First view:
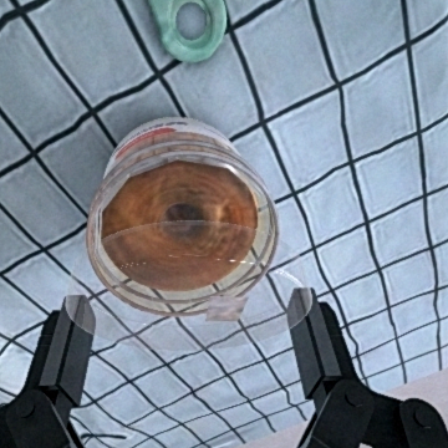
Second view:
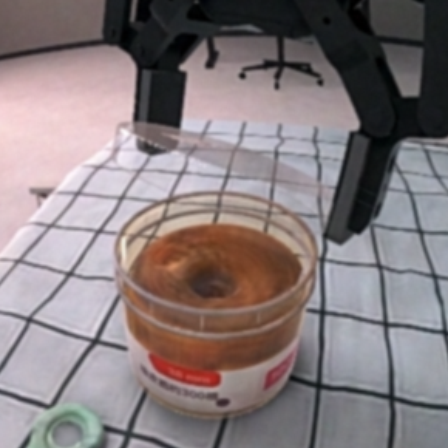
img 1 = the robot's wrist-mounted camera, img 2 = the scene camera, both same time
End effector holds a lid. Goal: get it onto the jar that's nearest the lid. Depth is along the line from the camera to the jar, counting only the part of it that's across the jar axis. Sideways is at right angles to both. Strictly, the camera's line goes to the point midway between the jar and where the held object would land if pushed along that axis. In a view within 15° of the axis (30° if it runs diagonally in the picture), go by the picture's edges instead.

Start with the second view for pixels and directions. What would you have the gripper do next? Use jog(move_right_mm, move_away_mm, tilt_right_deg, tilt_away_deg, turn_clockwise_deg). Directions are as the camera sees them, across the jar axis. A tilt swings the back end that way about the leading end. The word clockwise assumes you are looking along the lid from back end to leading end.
jog(-2.9, -2.4, -19, -16, 0)
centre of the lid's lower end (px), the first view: (189, 289)
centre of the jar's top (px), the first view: (186, 248)
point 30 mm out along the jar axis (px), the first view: (193, 294)
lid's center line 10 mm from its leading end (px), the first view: (190, 314)
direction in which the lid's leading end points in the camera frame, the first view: [-0.03, -0.86, 0.51]
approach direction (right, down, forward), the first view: [-0.12, -0.58, 0.81]
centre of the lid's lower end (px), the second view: (221, 184)
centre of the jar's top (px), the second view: (215, 239)
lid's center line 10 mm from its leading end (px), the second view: (228, 158)
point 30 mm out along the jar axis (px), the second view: (213, 169)
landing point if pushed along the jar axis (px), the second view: (222, 236)
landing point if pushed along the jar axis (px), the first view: (184, 255)
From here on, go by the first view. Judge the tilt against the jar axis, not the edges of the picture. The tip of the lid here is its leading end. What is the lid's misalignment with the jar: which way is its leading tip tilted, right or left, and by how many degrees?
Right, 7 degrees
